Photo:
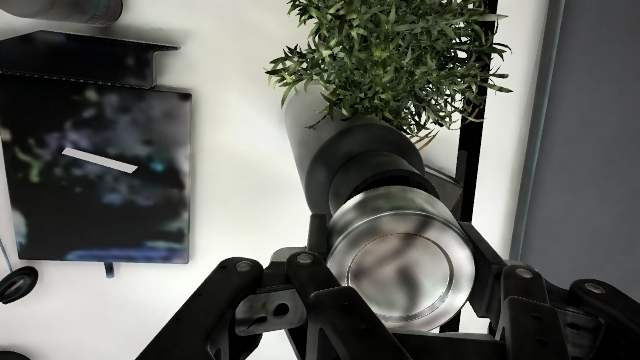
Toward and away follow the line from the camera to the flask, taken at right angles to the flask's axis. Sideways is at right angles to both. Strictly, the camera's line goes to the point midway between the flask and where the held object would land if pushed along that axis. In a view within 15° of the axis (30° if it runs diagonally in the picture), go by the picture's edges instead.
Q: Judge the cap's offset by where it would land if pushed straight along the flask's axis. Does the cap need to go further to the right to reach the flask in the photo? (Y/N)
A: Y
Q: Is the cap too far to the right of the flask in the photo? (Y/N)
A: N
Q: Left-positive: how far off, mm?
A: 7.5 mm
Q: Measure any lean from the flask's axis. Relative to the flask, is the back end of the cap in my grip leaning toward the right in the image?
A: No
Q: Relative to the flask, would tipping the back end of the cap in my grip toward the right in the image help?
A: Yes
